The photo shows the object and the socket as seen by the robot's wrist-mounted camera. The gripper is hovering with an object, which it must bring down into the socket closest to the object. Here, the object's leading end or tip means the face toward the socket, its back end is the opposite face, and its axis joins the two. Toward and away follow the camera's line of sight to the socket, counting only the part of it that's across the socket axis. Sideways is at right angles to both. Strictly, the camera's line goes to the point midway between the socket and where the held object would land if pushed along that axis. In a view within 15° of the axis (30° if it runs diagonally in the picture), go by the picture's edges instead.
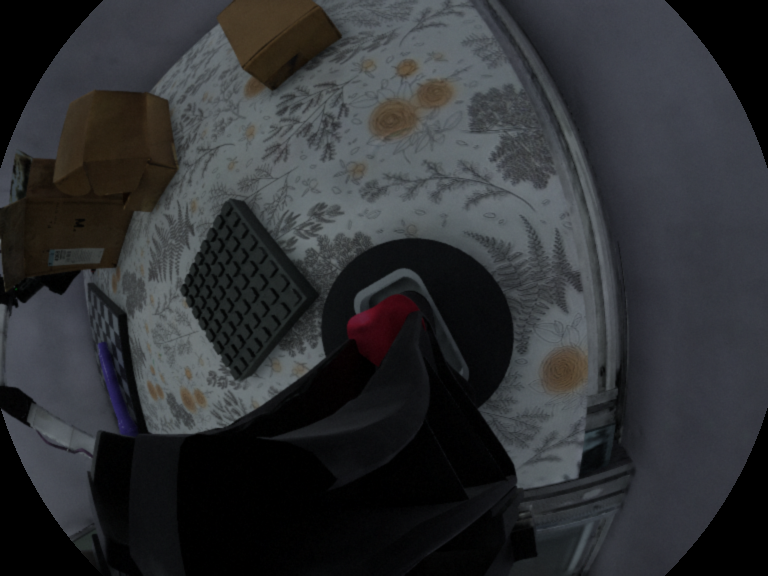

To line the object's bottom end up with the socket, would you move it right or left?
left
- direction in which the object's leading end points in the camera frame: [0.26, -0.02, 0.97]
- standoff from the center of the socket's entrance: 28.5 mm
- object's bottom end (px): (417, 365)
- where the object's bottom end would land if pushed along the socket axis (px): (425, 349)
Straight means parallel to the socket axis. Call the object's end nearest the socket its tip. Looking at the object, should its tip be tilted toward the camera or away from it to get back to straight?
toward
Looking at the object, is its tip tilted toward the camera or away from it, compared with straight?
away
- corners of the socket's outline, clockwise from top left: (353, 303), (411, 270), (469, 378), (409, 403)
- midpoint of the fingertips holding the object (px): (379, 321)
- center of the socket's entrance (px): (411, 341)
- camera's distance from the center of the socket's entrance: 17.4 cm
